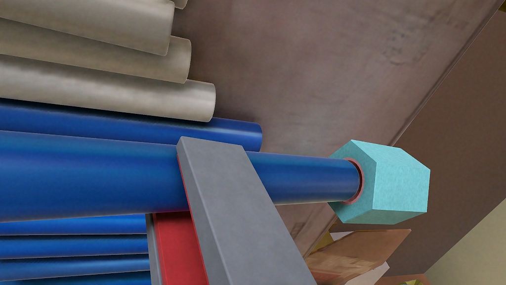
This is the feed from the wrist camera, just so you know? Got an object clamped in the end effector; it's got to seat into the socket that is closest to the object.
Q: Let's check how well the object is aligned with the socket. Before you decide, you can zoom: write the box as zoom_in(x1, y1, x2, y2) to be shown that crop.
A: zoom_in(200, 80, 400, 280)
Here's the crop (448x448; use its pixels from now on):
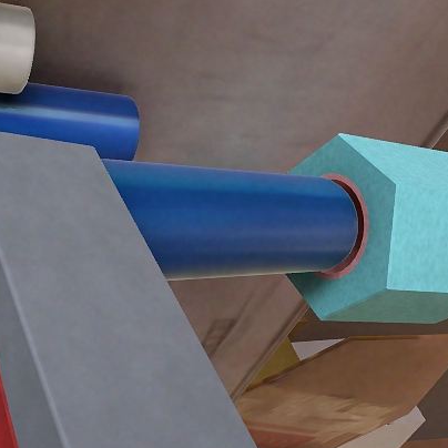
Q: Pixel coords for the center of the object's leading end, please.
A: (317, 223)
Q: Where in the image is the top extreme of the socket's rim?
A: (332, 179)
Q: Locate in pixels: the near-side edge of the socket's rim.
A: (364, 229)
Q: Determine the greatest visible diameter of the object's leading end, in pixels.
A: 94 px
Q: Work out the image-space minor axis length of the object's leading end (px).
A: 80 px
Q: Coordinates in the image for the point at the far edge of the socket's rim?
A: (297, 222)
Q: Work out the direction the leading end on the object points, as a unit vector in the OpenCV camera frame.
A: [0.78, 0.08, 0.63]
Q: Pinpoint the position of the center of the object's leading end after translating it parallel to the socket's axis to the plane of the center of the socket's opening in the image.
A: (333, 225)
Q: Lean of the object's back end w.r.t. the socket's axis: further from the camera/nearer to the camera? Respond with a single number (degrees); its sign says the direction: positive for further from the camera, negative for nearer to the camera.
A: -14
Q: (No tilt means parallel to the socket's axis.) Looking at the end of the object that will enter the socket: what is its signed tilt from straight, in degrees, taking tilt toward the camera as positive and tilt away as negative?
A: -14°
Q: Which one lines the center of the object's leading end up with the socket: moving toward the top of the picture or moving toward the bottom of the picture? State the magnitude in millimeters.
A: 0 mm
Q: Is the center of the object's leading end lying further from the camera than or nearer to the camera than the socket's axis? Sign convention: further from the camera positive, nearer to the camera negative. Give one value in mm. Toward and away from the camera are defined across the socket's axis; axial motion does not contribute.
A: -2
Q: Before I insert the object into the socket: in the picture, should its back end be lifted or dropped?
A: Lifted
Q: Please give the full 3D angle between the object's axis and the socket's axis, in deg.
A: 15°
